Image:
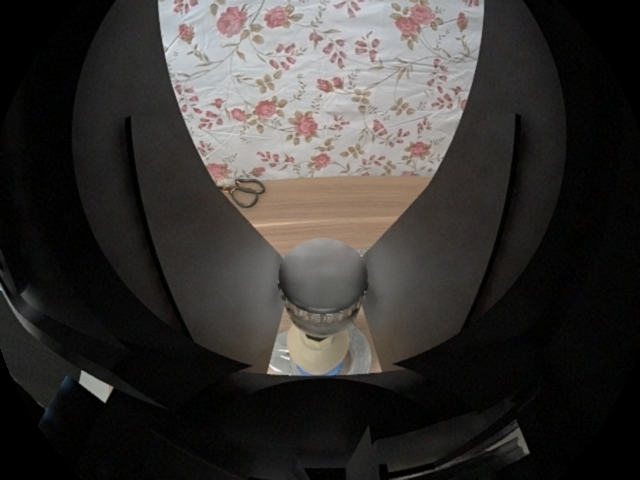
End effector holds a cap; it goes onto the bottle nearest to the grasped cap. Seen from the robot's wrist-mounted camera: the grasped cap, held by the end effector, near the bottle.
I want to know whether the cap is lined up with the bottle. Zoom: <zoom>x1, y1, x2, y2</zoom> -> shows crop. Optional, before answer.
<zoom>220, 180, 390, 350</zoom>
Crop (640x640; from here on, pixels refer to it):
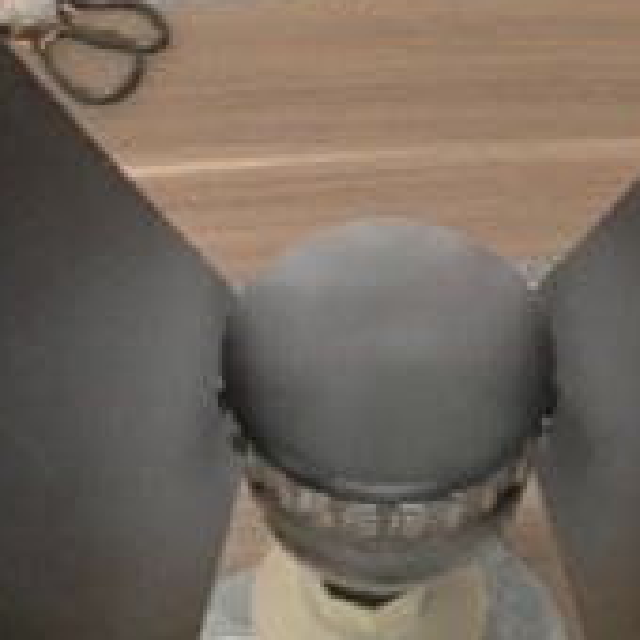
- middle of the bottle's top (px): [369, 551]
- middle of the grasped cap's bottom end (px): [387, 466]
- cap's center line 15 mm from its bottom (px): [387, 410]
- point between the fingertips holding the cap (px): [377, 347]
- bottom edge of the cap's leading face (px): [388, 596]
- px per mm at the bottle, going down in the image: 4.7
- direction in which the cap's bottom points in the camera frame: [0.01, 0.64, 0.77]

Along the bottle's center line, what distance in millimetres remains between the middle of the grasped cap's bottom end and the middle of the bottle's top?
Hard to tell when looking along the axis: roughly 71 to 90 mm. A look from the side would settle it.
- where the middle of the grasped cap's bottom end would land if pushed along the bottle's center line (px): [384, 585]

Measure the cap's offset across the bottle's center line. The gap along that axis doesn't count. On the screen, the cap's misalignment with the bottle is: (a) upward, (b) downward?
(b) downward

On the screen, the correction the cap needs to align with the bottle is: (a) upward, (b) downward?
(a) upward

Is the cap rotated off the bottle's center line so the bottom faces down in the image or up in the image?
down

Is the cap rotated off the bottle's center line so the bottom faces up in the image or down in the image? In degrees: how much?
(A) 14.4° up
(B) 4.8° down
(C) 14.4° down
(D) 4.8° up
B
